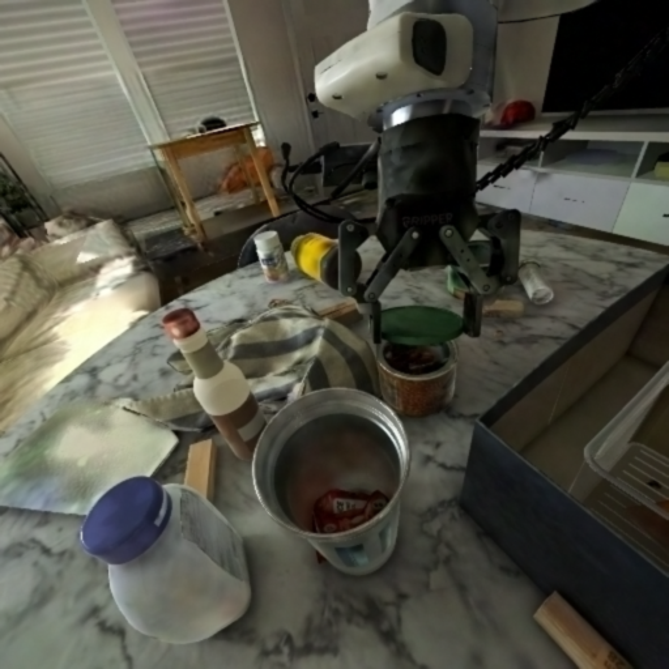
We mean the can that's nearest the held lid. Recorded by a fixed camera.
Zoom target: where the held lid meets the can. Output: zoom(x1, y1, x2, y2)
zoom(350, 270, 500, 420)
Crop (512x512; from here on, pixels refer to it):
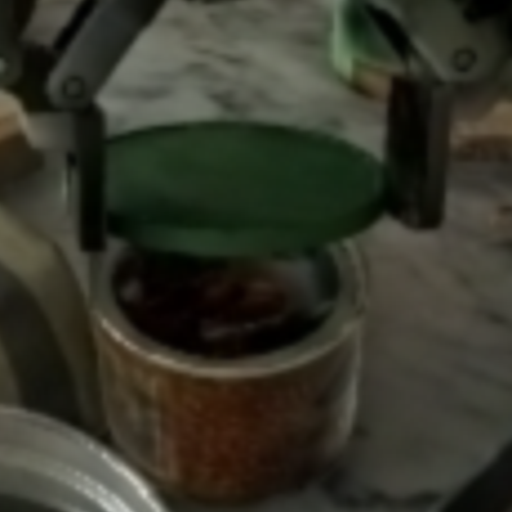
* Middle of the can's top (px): (223, 268)
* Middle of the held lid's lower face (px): (220, 191)
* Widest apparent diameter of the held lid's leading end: 322 px
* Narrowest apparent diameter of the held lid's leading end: 115 px
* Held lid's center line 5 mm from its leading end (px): (220, 175)
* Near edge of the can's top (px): (224, 372)
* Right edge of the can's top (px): (371, 267)
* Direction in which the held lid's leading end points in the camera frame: [0.07, 0.92, 0.38]
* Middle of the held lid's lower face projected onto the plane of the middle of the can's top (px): (221, 266)
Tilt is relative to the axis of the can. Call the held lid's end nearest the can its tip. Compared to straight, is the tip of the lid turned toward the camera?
Yes
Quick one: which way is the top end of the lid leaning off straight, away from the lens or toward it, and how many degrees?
Away from the lens, 17°
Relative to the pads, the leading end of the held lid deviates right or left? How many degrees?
Can't tell exactly from this view: probably between 13° left and 30° right. A closer look or another angle would help.
